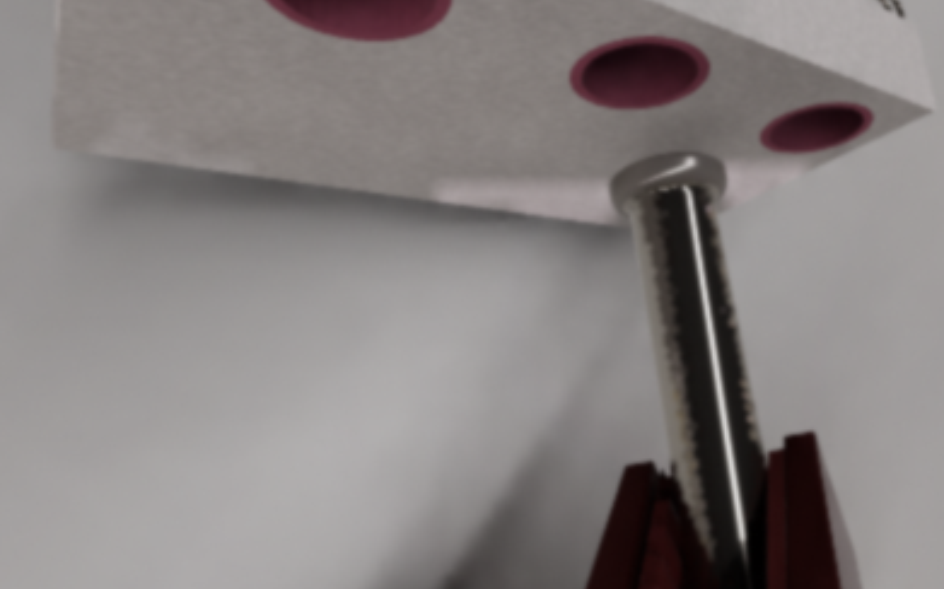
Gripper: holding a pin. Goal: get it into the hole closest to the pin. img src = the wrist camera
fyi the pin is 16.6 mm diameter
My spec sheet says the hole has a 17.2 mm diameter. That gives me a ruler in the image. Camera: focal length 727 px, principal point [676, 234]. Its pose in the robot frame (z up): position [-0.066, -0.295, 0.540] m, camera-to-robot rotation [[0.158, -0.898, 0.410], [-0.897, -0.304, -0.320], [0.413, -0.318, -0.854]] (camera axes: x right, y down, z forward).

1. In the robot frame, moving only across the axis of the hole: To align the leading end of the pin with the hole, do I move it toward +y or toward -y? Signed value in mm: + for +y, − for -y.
+1.8
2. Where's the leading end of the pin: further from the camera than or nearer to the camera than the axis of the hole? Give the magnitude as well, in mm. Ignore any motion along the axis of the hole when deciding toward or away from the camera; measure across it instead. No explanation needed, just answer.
0.2 mm nearer
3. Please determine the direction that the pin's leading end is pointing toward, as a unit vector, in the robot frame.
[0.94, 0.34, -0.03]
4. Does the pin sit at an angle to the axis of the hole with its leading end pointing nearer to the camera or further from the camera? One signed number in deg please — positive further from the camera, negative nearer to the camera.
+1
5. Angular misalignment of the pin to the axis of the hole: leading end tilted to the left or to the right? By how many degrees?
3° left
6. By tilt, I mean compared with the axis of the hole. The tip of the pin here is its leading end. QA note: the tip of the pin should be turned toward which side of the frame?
Right
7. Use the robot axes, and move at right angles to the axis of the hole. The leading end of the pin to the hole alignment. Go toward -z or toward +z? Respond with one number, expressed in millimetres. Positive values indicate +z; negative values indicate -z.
-1.1
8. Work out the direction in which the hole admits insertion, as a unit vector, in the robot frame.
[0.96, 0.29, 0.00]
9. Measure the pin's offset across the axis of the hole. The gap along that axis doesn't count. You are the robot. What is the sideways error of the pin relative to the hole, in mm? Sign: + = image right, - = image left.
+2.1 mm
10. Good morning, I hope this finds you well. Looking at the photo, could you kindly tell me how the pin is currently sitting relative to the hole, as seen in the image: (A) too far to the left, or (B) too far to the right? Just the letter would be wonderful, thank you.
B
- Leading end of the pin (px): [666, 175]
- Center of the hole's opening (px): [640, 76]
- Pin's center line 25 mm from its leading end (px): [698, 351]
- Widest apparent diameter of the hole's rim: 117 px
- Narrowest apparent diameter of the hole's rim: 60 px
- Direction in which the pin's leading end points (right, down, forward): [-0.17, -0.94, 0.31]
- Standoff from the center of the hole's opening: 16.2 mm
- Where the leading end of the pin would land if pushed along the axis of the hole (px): [654, 74]
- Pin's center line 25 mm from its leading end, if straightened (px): [687, 353]
